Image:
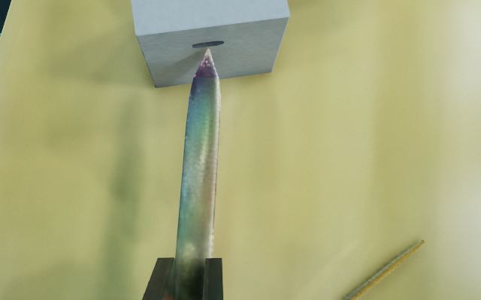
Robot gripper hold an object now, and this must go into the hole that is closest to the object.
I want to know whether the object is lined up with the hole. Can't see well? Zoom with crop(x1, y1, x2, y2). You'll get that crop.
crop(150, 30, 280, 160)
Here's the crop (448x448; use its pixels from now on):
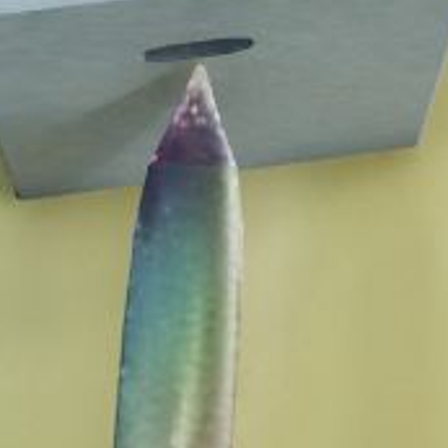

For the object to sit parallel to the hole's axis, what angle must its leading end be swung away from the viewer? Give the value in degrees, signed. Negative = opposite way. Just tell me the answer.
-1

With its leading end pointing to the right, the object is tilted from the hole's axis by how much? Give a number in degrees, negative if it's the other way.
+13

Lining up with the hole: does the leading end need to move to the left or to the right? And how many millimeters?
0.0 mm

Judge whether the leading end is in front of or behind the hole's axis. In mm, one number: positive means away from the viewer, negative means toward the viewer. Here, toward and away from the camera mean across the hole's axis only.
+1.0
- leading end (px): [200, 64]
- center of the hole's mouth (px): [197, 50]
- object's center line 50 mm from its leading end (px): [173, 422]
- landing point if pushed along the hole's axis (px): [198, 53]
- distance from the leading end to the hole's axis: 1.0 mm
